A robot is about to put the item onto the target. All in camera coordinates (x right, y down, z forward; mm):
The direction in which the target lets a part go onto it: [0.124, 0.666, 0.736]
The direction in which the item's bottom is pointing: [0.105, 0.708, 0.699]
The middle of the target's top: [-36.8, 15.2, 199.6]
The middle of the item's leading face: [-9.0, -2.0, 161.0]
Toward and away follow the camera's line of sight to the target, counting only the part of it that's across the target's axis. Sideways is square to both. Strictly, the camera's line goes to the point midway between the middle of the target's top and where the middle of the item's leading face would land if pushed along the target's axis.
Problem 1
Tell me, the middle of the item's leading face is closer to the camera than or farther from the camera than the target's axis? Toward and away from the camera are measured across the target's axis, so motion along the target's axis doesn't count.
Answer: closer
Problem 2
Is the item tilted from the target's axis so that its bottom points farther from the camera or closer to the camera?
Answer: closer
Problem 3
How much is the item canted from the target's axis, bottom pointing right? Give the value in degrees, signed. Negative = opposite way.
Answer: -2.1
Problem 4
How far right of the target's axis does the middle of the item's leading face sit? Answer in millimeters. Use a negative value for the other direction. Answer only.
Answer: 27
